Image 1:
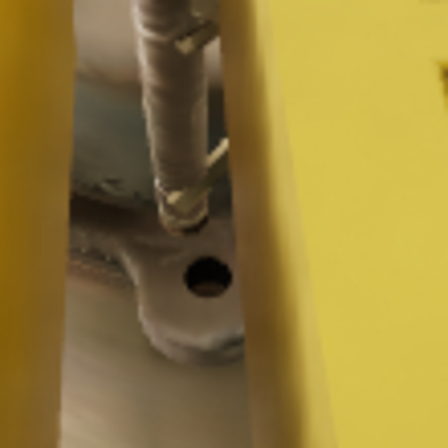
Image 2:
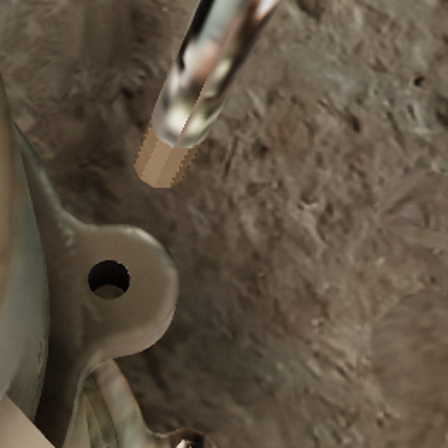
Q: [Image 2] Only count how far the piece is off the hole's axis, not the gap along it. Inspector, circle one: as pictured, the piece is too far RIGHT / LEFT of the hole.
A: Right

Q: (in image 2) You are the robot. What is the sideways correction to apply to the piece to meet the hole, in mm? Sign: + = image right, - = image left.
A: -4.8 mm

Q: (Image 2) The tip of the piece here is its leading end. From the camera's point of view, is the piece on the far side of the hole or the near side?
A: The near side

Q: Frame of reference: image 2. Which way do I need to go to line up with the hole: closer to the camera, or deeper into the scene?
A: Deeper into the scene.

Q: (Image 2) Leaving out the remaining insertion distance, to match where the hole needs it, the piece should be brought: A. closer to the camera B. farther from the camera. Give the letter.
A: B

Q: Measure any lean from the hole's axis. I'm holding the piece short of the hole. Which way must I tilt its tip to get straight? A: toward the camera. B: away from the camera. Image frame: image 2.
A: B

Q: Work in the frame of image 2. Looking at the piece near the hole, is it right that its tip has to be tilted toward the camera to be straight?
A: No

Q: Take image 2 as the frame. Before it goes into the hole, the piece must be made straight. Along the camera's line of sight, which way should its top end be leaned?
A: Toward the camera

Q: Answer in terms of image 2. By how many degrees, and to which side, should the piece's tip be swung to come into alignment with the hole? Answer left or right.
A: 10 degrees, right

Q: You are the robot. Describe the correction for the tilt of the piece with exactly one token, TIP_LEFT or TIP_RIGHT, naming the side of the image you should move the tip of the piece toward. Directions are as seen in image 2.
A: TIP_RIGHT
